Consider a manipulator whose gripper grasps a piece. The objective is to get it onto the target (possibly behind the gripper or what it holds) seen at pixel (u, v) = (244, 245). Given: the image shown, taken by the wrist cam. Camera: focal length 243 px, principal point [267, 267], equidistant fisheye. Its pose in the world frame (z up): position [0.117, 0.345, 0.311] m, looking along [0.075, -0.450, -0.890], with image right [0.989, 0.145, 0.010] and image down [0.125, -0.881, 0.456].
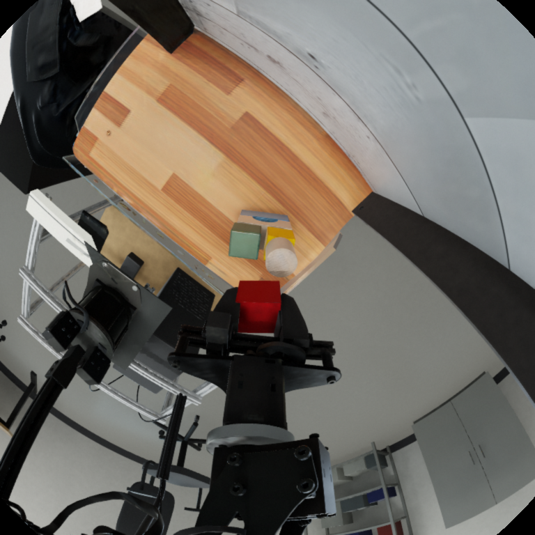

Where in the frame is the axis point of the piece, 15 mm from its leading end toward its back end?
[259, 307]
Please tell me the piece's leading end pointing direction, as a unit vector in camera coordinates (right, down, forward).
[0.00, -0.46, 0.89]
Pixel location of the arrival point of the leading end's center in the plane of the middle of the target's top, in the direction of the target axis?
[260, 262]
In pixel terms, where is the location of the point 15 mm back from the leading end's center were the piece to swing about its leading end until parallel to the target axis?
[259, 307]
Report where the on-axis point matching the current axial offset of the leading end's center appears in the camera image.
[238, 276]
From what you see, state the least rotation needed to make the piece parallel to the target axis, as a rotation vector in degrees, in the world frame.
[0, 1, 0]
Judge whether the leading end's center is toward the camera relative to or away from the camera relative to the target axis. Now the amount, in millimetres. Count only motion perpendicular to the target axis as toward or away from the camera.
Away, 16 mm
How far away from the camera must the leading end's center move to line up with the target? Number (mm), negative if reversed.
-16
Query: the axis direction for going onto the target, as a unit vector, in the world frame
[0.00, 0.00, -1.00]
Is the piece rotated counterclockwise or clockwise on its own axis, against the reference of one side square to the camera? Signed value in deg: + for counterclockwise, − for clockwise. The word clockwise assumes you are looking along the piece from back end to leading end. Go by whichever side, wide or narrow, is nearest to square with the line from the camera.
3
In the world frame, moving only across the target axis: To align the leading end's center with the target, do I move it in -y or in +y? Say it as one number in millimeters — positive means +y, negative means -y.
16
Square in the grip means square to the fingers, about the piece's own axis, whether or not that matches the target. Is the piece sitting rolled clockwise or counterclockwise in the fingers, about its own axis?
Counterclockwise
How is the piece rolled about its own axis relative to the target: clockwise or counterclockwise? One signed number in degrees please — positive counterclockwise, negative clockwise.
8
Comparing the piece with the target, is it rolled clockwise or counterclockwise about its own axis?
Counterclockwise
